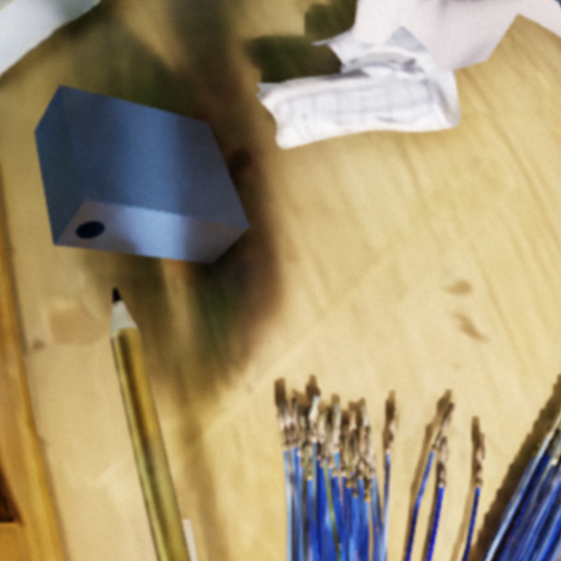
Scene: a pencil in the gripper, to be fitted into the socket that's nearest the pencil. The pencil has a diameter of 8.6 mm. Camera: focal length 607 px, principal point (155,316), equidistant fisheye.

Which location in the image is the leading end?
(114,287)

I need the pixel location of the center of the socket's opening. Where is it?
(90,230)

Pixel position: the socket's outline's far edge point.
(92,238)

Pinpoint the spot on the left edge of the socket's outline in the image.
(75,233)

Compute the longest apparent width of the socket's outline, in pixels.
29 px

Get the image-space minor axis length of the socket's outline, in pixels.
17 px

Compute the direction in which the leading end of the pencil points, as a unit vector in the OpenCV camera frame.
[-0.21, -0.91, 0.36]

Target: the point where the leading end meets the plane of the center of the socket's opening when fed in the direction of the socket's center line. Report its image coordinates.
(97,217)

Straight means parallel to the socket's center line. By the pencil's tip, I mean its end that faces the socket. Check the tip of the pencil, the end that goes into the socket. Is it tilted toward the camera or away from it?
Toward the camera

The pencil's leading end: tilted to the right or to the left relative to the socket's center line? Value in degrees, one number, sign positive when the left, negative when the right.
-1

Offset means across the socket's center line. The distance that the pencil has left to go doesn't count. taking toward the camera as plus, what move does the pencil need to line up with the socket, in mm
-6 mm

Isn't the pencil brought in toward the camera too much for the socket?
Yes
